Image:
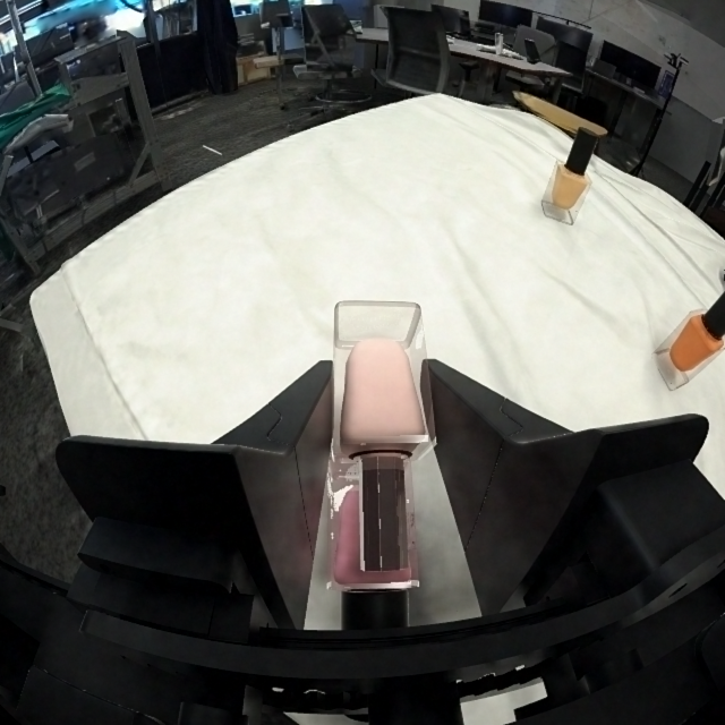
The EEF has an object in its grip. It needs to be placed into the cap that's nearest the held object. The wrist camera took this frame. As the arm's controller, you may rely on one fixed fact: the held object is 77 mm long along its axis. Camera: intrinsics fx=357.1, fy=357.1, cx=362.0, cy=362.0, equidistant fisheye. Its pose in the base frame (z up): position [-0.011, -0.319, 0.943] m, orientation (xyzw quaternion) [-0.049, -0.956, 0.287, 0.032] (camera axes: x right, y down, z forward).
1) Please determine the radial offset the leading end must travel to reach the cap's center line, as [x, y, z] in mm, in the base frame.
[3.1, -0.3, 5.5]
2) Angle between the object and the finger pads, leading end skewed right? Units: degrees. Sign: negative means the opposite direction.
-1
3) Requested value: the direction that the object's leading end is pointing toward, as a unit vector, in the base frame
[0.09, 0.99, -0.12]
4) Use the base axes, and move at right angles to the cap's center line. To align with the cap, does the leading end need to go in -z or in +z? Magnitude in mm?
Hard to tell from this view: probably between 4 mm -z and 11 mm +z. I'd look again from closer, or from another side.
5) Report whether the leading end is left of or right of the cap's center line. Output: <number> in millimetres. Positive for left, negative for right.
-3
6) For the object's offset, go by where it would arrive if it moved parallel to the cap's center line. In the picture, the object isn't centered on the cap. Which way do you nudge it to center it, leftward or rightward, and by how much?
Leftward, 3 mm
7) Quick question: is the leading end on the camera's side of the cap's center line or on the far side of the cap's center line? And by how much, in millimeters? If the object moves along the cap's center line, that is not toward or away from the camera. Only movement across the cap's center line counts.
Unclear from this view: somewhere between 1 mm to the far side and 24 mm to the far side. A closer look or another angle would help.
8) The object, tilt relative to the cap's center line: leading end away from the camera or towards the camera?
away
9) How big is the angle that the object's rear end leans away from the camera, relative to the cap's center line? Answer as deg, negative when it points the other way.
-7
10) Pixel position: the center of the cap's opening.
(374, 590)
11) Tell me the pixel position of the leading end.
(384, 569)
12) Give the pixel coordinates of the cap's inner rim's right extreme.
(402, 589)
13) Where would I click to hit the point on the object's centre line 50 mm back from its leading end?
(378, 397)
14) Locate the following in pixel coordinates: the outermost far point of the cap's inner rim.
(374, 588)
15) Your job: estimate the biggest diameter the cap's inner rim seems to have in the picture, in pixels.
57 px
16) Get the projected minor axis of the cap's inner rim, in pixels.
3 px
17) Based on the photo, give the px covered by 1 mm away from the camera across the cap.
0.2
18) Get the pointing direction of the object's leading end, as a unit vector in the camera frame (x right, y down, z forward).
[0.02, 0.90, -0.44]
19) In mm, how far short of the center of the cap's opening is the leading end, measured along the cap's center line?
6 mm
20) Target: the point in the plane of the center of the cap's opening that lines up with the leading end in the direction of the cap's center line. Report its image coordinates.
(384, 588)
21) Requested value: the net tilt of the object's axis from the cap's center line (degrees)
7°
